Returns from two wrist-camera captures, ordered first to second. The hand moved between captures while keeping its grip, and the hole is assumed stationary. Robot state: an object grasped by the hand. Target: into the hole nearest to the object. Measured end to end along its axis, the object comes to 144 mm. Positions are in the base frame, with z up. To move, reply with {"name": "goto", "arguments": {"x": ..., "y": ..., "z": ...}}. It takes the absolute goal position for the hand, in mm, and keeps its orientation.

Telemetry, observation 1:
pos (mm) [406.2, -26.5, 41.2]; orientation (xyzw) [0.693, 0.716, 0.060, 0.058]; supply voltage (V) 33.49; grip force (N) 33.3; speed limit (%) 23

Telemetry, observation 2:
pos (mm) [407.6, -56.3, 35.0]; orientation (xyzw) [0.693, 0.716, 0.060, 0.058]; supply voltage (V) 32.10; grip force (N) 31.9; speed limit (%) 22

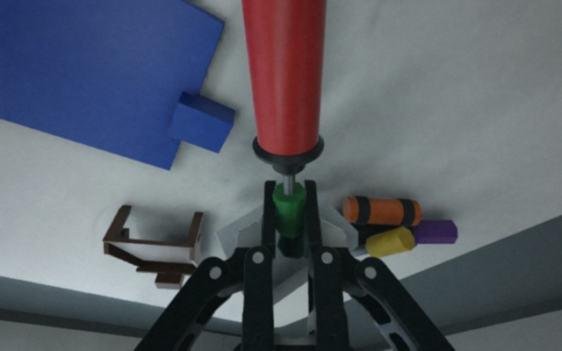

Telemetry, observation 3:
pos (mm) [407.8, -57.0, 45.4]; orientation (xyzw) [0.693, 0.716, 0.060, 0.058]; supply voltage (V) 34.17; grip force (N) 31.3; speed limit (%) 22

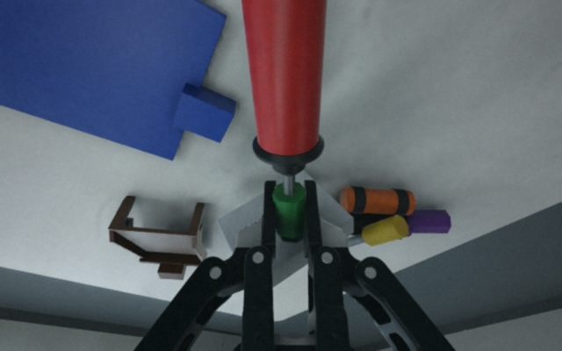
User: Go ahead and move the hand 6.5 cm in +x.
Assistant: {"name": "goto", "arguments": {"x": 472.8, "y": -57.0, "z": 45.4}}
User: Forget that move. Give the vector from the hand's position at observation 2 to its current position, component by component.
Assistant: [0.2, -0.7, 10.4]
